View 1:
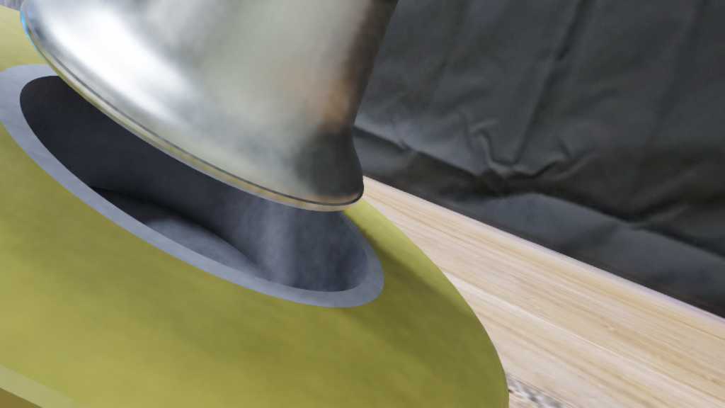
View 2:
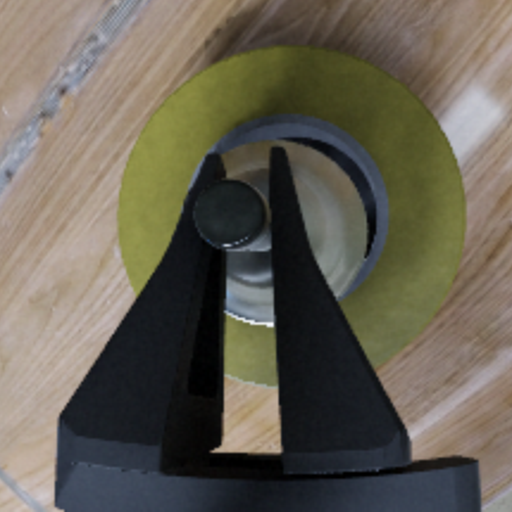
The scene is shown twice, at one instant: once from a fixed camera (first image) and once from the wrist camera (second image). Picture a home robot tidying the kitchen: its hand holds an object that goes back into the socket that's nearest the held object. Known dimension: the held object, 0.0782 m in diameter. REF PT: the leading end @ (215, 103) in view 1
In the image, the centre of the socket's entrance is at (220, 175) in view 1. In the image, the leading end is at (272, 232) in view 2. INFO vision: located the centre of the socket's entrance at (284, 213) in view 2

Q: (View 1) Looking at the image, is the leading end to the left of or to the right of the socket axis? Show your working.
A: Leading end at (215, 103), socket at (220, 175)
Gap along the axis ≈ 13.6 mm
Pushed straight in, it lands at (187, 153)
Its miss has a component of 39.6 px left
Scale that way ≈ 4.53 px/mm
Offset = 39.6 / 4.53 = 8.7 mm
Answer: Left
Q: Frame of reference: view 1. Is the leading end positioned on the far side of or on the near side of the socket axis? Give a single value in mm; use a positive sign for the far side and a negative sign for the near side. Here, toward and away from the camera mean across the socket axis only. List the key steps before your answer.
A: Leading end at (215, 103), socket at (220, 175)
Gap along the axis ≈ 13.6 mm
Pushed straight in, it lands at (187, 153)
Its miss has a component of 3.3 px to the far side
Scale that way ≈ 1.3 px/mm
Offset = 3.3 / 1.3 = 2.5 mm
Answer: +2.5
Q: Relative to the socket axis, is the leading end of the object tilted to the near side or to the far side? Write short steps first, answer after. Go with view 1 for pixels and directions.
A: If it were straight, the object would be seen about 79° from end-on
It's seen about 73° from end-on
Its rear end leans 79 - 73 = 6° to the near side, so its leading end points to the far side
Answer: Far side
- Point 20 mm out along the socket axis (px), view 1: (264, 101)
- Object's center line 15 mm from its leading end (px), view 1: (248, 45)
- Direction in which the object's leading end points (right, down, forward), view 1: [-0.56, 0.78, 0.29]
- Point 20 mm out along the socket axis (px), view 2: (277, 210)
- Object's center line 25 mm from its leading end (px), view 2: (267, 230)
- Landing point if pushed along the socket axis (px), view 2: (277, 233)
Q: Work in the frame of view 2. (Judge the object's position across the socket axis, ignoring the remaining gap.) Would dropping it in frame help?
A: No
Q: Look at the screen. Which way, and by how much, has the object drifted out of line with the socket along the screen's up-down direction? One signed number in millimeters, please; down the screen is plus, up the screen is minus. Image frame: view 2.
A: +8.6 mm
